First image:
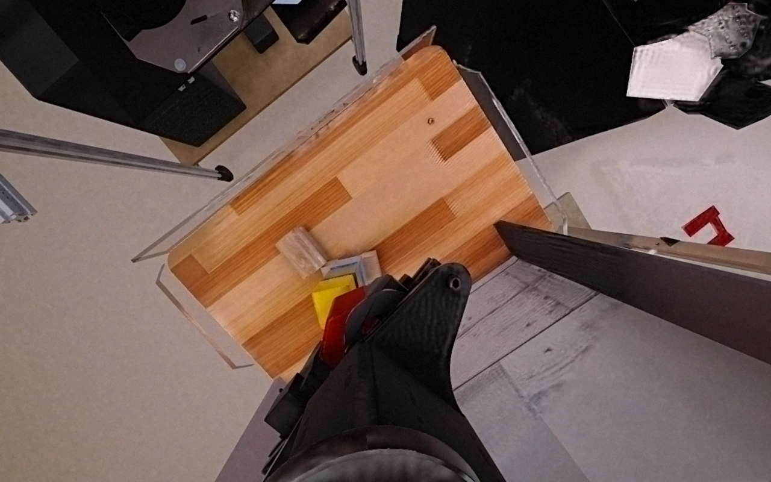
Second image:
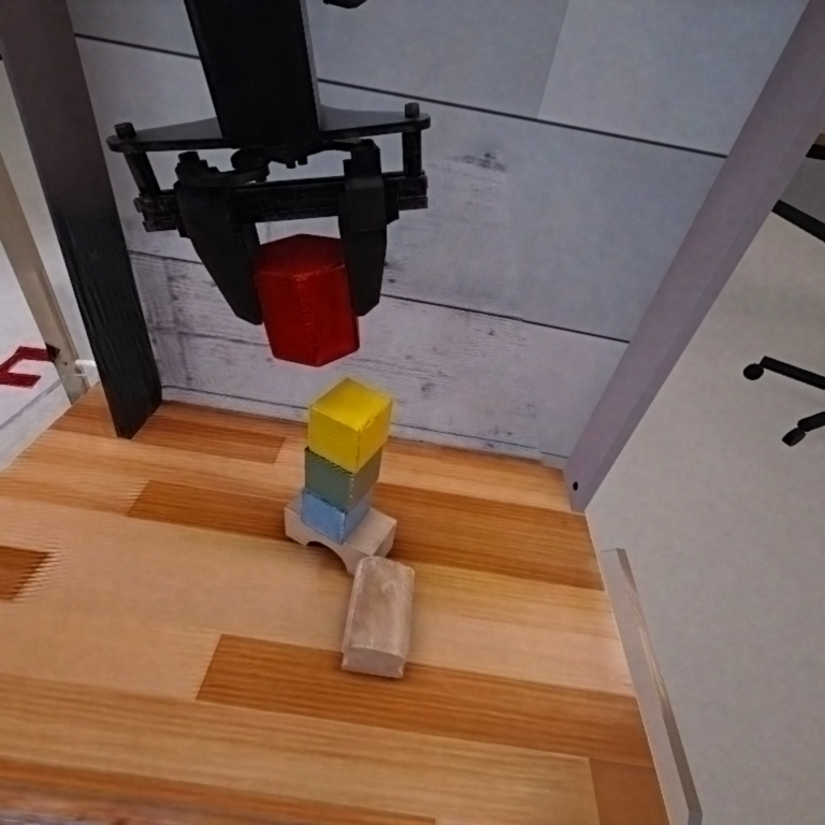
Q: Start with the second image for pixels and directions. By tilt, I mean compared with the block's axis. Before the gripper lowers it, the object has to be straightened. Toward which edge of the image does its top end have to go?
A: Right

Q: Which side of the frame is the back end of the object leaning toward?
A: Left

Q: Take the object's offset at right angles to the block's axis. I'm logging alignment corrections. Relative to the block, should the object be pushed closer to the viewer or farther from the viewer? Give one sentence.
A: It should be pushed closer to the viewer.

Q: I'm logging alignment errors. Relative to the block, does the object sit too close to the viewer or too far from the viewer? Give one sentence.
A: It sits too far from the viewer.

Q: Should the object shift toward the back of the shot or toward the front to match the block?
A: Toward the front

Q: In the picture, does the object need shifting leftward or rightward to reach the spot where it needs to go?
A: It needs shifting rightward.

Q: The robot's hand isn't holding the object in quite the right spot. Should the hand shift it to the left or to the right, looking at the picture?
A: It should shift it to the right.
